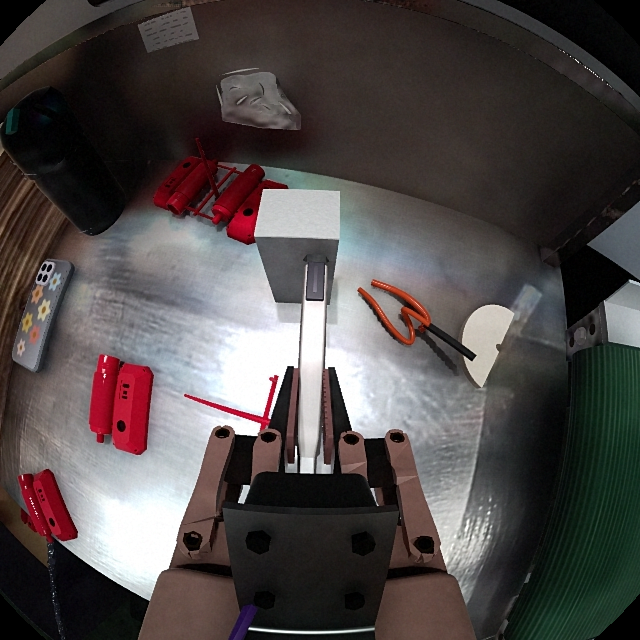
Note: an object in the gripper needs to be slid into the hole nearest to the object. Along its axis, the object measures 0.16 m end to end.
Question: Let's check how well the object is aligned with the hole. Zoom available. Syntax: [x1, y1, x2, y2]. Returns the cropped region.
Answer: [250, 230, 380, 360]
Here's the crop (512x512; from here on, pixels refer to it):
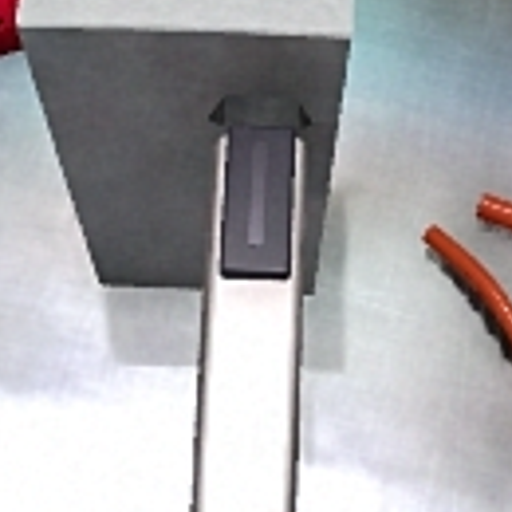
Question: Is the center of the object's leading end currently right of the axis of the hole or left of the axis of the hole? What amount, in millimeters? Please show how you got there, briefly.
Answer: Leading end at (260, 136), hole at (260, 112)
Gap along the axis ≈ 7.0 mm
Pushed straight in, it lands at (262, 102)
Its miss has a component of 1.4 px right
Scale that way ≈ 5.57 px/mm
Offset = 1.4 / 5.57 = 0.3 mm
Answer: 0.3 mm right
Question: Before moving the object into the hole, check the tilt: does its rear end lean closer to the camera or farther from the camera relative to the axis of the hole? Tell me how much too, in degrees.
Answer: 0°
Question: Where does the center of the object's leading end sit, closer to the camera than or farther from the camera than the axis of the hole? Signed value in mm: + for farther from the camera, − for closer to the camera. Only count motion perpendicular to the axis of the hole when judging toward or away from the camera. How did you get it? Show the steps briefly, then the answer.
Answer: Leading end at (260, 136), hole at (260, 112)
Gap along the axis ≈ 7.0 mm
Pushed straight in, it lands at (262, 102)
Its miss has a component of 10.8 px closer to the camera
Scale that way ≈ 2.79 px/mm
Offset = 10.8 / 2.79 = 3.9 mm
Answer: -3.9
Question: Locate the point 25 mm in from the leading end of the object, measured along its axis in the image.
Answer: (253, 266)
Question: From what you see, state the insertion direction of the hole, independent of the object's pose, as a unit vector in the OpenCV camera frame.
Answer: [0.04, -0.95, 0.31]
